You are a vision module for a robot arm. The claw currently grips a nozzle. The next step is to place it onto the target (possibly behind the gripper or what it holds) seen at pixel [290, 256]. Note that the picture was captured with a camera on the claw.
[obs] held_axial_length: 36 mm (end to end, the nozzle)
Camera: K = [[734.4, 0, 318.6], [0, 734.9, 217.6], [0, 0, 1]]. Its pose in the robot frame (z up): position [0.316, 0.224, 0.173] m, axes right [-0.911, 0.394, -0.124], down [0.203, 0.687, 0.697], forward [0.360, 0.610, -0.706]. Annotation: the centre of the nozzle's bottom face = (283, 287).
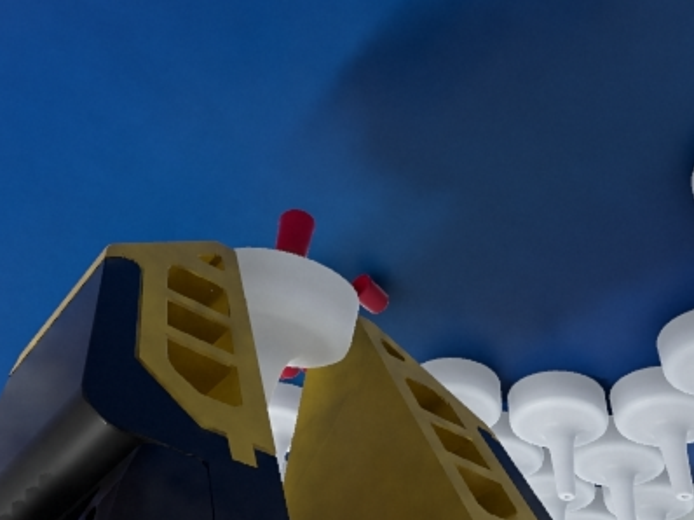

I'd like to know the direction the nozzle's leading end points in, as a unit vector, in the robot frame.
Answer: [-0.19, -0.18, -0.97]

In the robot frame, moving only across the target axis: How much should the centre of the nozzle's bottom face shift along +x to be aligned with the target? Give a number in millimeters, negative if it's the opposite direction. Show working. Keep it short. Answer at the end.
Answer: Move right ≈ 0.0 mm, along [-0.84, 0.54, 0.00]
Move farther from the camera ≈ 2.0 mm, along [0.54, 0.84, 0.00]
x: 0.0 × -0.84 + 2.0 × 0.54 = 1.1 mm
Answer: 1.1

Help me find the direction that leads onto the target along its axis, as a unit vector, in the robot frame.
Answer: [0.00, 0.00, -1.00]

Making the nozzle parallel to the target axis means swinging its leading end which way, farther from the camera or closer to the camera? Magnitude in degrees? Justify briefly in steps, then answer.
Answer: If it were straight, the nozzle would be seen about 51° from end-on
It's seen about 66° from end-on
Its back end leans 66 - 51 = 15° farther from the camera, so its leading end points closer to the camera
Answer: 15° farther

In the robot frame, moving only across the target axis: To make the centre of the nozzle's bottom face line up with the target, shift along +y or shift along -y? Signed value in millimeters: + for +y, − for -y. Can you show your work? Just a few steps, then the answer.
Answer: Move right ≈ 0.0 mm, along [-0.84, 0.54, 0.00]
Move farther from the camera ≈ 2.0 mm, along [0.54, 0.84, 0.00]
y: 0.0 × 0.54 + 2.0 × 0.84 = 1.7 mm
Answer: 1.7

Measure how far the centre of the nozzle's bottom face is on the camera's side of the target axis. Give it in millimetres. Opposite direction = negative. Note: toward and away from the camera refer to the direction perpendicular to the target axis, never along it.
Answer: 2.0

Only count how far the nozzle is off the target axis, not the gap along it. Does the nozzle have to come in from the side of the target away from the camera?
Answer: No

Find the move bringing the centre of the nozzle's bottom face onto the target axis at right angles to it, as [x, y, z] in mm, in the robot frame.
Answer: [1.1, 1.7, 0.0]

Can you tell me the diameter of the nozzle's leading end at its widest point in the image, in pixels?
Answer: 155

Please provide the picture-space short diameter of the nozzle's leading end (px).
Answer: 65

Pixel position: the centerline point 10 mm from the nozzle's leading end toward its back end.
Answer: (271, 331)

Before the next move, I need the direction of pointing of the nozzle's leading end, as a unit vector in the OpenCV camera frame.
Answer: [0.23, -0.83, 0.50]

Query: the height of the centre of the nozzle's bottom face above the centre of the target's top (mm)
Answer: 10.6

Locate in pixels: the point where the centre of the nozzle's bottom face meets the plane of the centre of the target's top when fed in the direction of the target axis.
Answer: (291, 250)
